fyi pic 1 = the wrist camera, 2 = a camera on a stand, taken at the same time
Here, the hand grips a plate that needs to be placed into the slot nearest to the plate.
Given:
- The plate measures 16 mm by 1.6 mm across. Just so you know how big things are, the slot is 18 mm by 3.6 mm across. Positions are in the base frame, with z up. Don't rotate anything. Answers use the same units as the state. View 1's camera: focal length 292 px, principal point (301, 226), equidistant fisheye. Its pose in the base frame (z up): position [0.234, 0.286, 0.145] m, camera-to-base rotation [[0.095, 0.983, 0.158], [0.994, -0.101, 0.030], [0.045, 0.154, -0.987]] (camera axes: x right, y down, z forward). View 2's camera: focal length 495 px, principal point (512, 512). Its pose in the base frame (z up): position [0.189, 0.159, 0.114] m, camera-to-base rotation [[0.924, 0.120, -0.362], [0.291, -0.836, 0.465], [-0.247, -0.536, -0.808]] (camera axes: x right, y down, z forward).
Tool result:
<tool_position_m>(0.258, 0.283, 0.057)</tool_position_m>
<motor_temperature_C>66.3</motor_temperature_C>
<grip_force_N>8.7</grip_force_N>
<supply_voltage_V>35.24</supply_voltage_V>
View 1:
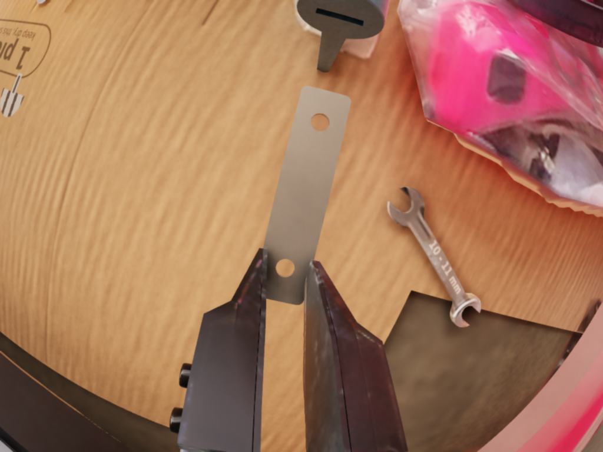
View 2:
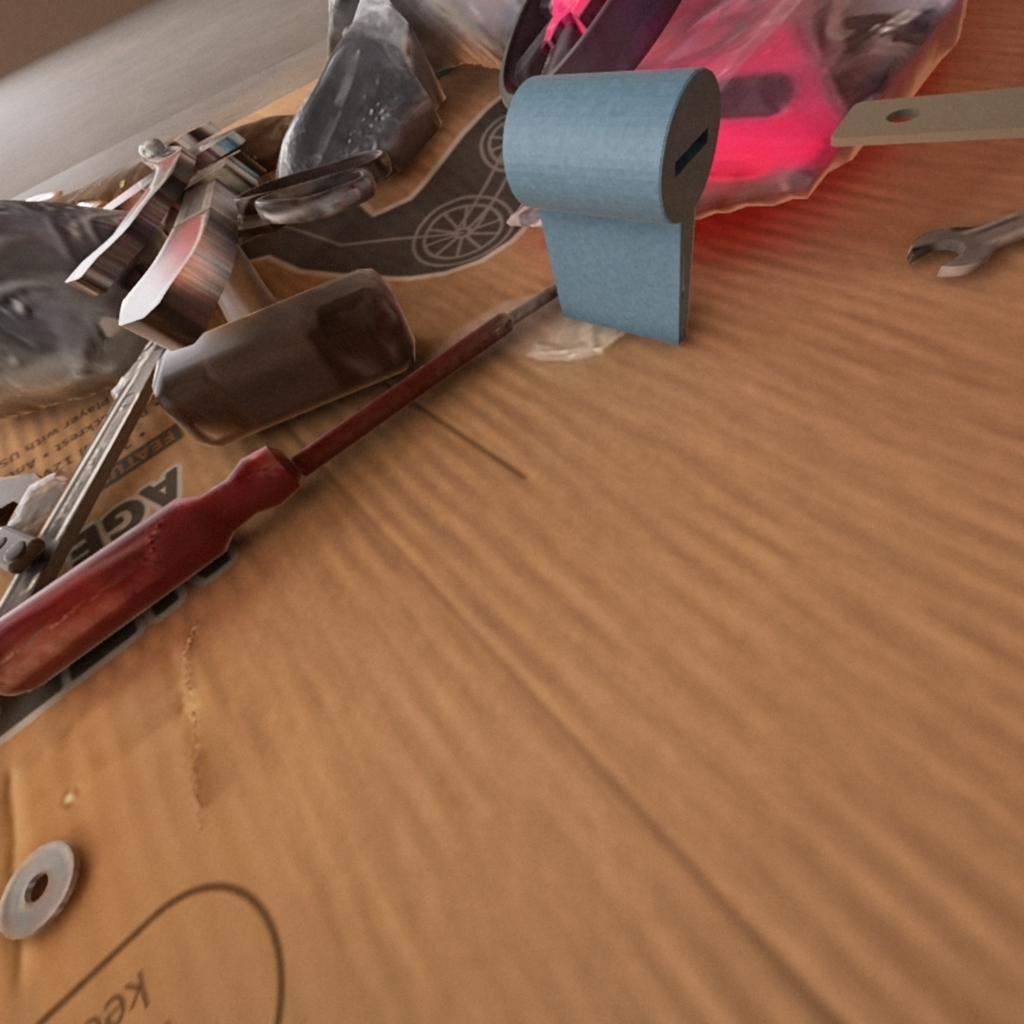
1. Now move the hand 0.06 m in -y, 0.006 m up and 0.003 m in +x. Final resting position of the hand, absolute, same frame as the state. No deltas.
(0.261, 0.223, 0.063)

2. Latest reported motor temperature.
66.3 C
